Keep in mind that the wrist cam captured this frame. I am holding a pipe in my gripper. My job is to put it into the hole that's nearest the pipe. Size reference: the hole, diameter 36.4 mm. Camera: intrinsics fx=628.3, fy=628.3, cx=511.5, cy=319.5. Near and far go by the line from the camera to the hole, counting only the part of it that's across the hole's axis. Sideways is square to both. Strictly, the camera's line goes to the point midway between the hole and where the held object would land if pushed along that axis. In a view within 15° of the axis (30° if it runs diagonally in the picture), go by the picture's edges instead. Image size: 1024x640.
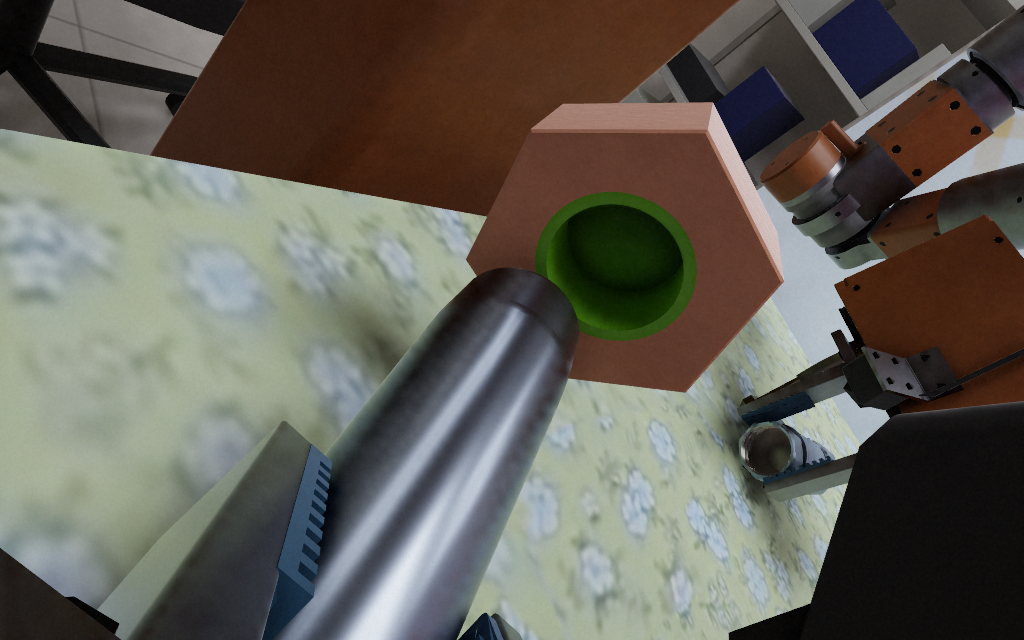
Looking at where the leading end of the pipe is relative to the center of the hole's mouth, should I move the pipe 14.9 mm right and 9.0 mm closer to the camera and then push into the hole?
Not yet. Swing the pipe's tail end 6 degrees closer to the camera, pivoting on its leading end. Then make that move, and slide it straight in.
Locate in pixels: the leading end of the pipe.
(520,319)
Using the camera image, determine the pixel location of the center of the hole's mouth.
(612,270)
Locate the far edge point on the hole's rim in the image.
(584,322)
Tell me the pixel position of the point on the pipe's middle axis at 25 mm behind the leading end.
(481,383)
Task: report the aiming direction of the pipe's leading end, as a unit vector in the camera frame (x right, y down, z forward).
[0.34, -0.54, 0.77]
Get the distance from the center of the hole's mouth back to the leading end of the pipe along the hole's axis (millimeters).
27.6
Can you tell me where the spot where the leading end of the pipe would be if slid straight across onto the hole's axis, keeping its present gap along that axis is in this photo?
(592,319)
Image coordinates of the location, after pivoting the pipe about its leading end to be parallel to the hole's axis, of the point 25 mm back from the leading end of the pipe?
(485,376)
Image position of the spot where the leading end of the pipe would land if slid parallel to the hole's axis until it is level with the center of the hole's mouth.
(549,272)
